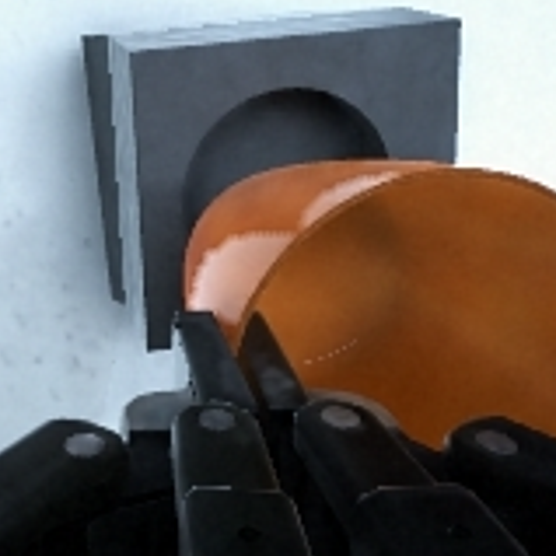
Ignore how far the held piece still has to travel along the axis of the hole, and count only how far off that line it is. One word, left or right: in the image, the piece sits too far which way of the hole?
left

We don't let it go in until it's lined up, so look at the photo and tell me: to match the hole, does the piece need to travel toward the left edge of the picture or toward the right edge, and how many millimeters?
Toward the right edge, 9.4 mm

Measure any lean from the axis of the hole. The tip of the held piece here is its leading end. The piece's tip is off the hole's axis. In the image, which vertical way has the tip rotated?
Down

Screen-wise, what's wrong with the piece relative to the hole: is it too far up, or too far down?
It's too far down on the screen.
